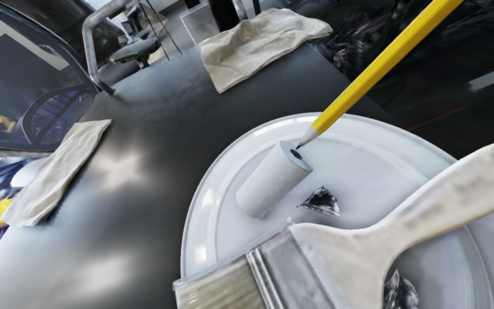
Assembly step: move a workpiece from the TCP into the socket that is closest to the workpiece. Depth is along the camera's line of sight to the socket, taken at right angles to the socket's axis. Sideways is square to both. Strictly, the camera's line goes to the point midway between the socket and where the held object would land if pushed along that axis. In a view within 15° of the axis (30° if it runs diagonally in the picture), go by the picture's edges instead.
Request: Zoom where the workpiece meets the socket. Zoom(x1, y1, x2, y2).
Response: zoom(270, 90, 370, 190)
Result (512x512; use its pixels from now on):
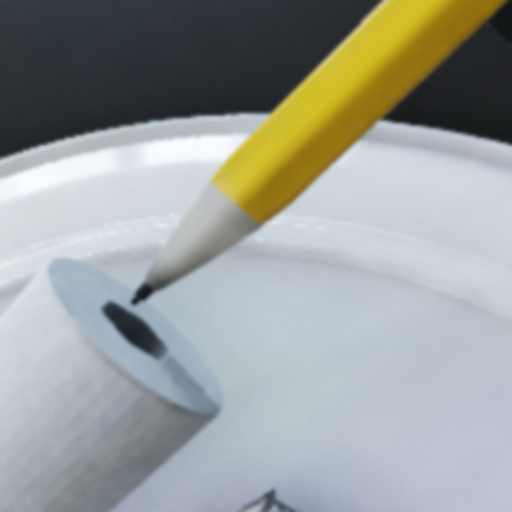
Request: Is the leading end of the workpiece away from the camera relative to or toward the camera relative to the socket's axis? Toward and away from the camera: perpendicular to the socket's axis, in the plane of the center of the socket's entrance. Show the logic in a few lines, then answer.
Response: Leading end at (132,303), socket at (135,330)
Gap along the axis ≈ 0.9 mm
Pushed straight in, it lands at (126,310)
Its miss has a component of 9.2 px away from the camera
Scale that way ≈ 3.02 px/mm
Offset = 9.2 / 3.02 = 3.0 mm
Final answer: Away
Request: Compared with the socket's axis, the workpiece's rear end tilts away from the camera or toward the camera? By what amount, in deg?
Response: Away, 5°
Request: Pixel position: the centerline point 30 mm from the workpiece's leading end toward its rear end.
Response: (388,55)
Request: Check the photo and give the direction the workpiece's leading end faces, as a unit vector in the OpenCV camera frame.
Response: [-0.59, 0.69, 0.41]
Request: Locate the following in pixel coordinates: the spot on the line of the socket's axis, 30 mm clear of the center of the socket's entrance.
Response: (393,64)
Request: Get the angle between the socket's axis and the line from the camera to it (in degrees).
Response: 73°
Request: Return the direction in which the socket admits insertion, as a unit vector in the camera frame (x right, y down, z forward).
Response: [-0.53, 0.70, 0.48]
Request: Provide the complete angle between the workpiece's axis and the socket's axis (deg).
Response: 6°
